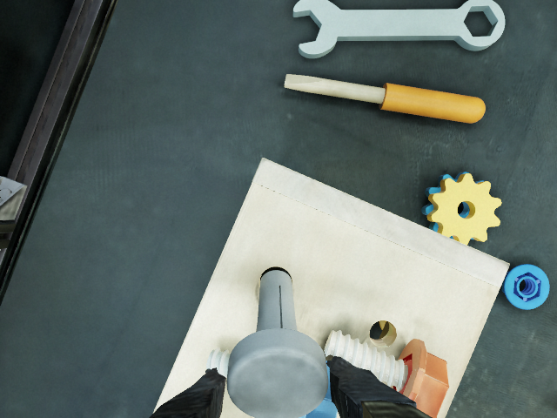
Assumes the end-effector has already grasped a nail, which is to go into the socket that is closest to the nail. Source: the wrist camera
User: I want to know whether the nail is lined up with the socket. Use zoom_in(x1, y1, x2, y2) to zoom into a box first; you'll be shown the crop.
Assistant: zoom_in(200, 240, 350, 390)
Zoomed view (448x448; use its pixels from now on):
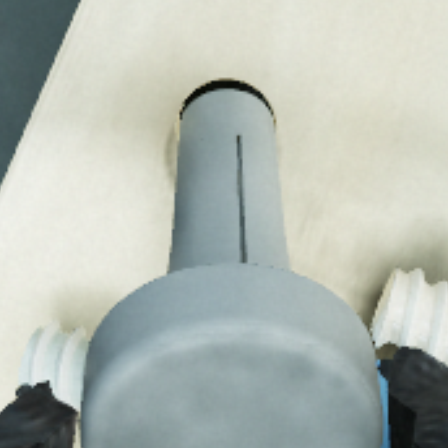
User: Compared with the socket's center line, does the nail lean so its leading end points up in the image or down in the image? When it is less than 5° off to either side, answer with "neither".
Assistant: up
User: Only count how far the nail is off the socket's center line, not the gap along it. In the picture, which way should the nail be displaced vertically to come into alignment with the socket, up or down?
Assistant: Down
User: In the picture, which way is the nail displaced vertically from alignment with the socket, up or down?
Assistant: Up
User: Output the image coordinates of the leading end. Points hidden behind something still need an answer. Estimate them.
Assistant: (226, 127)
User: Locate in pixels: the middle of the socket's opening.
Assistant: (226, 128)
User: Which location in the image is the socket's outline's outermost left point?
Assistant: (176, 128)
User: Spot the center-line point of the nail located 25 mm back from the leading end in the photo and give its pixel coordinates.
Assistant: (228, 246)
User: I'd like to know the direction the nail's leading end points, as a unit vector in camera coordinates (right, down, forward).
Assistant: [-0.02, -0.44, 0.90]
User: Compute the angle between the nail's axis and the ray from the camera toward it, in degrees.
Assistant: 37
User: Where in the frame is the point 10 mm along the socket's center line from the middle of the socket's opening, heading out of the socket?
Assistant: (226, 141)
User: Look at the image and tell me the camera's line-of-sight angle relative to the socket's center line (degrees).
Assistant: 11
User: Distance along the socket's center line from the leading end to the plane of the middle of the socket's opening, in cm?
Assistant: Hard to tell when looking along the axis: roughly 0.00 to 1.90 cm. A side view would help.
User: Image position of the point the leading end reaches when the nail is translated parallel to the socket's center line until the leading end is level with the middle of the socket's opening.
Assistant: (226, 117)
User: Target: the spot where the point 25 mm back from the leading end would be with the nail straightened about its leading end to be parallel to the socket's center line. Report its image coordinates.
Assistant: (227, 164)
